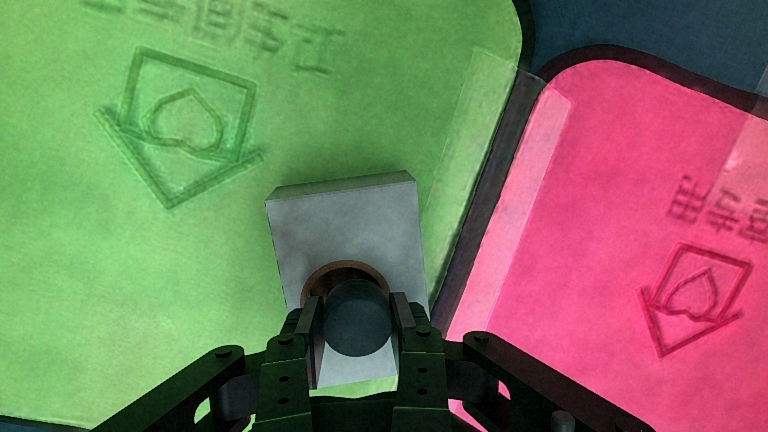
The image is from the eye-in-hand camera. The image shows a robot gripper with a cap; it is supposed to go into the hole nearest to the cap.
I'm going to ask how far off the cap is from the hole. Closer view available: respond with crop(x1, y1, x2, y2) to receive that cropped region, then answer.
crop(290, 220, 470, 400)
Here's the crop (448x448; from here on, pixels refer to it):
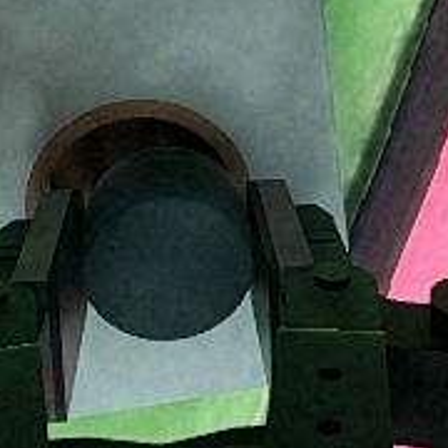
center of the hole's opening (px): (140, 205)
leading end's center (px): (165, 215)
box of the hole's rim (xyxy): [44, 117, 233, 288]
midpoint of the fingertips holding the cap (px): (166, 251)
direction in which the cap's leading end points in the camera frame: [-0.09, -0.34, 0.94]
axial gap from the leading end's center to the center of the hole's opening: 3.5 mm
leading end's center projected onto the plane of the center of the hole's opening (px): (165, 206)
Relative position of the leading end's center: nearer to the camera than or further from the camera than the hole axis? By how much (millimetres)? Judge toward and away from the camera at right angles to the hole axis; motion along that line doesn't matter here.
0.5 mm further
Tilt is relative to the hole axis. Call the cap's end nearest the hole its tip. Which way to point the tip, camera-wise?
Away from the camera.
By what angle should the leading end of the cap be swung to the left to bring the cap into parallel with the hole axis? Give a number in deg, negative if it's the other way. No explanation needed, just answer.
0
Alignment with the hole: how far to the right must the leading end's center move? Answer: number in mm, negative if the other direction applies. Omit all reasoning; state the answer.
-4.7
